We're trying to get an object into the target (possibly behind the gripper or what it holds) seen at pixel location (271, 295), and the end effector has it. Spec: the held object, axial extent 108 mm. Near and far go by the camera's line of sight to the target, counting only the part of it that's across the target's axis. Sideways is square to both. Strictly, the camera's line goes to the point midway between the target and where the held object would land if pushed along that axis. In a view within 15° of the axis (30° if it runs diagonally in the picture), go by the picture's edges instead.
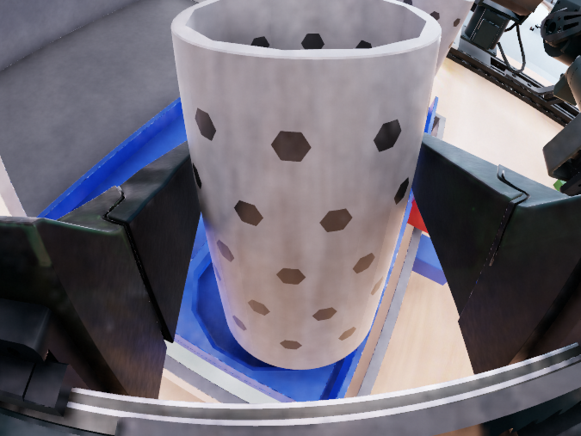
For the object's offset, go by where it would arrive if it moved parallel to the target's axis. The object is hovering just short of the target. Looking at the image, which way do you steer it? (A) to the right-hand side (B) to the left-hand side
B
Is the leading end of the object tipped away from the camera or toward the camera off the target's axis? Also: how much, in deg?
toward, 3°
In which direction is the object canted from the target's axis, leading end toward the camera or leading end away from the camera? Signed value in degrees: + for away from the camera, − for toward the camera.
-3
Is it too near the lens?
Yes
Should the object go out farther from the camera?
Yes
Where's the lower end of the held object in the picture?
(299, 302)
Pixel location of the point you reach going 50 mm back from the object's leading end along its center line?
(302, 210)
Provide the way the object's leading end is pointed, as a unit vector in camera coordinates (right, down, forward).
[0.00, 0.83, 0.55]
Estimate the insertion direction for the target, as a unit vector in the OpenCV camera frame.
[-0.24, 0.70, 0.67]
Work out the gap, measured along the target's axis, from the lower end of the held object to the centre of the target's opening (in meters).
0.0135 m
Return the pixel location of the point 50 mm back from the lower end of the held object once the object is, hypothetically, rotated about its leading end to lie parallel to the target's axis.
(345, 236)
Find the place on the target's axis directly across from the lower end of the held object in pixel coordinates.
(278, 282)
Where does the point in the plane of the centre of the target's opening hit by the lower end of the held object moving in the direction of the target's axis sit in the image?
(291, 313)
